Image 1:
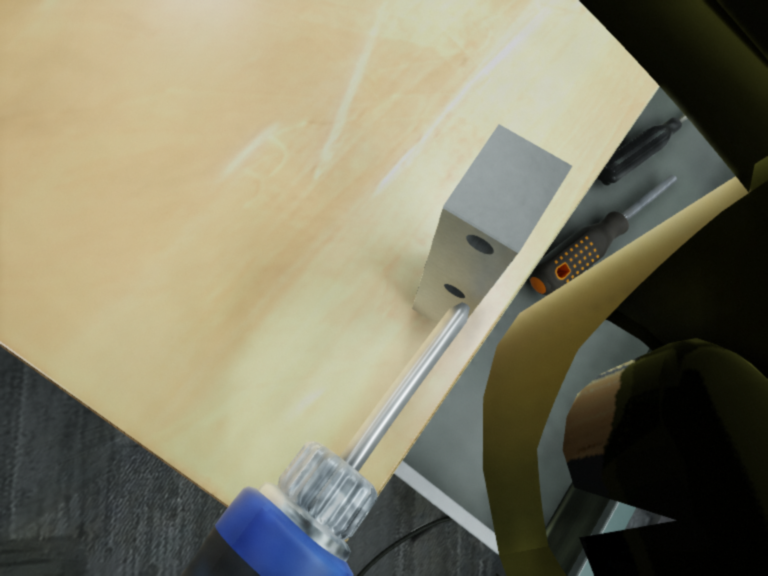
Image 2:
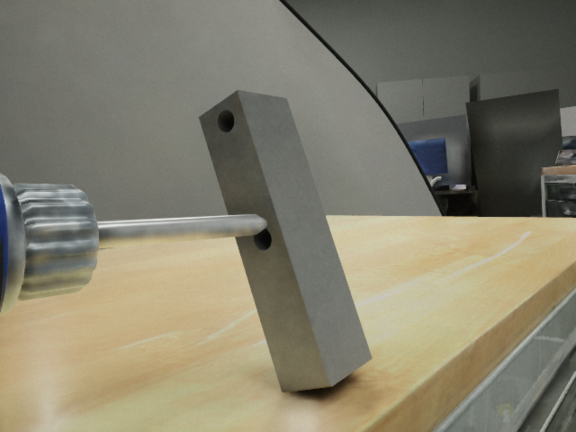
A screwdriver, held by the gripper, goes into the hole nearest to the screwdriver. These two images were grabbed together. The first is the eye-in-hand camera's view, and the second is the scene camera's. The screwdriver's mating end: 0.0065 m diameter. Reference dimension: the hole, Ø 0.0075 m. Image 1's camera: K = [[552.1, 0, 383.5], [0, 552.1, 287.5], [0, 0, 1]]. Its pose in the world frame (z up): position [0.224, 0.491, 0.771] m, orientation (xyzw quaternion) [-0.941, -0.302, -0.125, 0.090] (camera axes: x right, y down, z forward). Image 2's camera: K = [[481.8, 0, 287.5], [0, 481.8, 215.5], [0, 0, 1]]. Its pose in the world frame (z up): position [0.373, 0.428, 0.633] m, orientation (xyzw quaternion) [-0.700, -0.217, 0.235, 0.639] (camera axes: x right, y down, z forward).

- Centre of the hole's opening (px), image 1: (454, 291)
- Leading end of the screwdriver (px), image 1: (465, 305)
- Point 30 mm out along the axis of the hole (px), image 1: (402, 372)
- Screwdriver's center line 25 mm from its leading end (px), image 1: (416, 370)
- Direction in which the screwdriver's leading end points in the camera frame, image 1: [0.60, -0.73, 0.32]
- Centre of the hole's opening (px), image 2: (262, 238)
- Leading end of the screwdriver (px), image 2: (263, 223)
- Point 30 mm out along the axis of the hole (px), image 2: (190, 253)
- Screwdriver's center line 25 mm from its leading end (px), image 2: (197, 228)
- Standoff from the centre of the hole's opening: 3.3 mm
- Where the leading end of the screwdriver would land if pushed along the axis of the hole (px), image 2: (270, 222)
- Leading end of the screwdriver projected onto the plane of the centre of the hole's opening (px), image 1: (470, 296)
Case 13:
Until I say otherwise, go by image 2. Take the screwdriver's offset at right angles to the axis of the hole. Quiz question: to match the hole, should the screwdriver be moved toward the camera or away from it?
Away from it
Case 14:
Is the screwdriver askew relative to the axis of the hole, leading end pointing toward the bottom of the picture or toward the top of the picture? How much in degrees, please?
4 degrees down
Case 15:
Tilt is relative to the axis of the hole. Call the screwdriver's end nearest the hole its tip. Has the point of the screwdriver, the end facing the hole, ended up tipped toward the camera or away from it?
Toward the camera
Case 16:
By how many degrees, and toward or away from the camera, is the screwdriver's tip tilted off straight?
5 degrees, toward the camera.
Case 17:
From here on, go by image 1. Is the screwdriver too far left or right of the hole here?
right
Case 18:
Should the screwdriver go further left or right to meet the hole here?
left
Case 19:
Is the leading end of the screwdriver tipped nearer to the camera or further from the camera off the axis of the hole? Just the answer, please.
Further
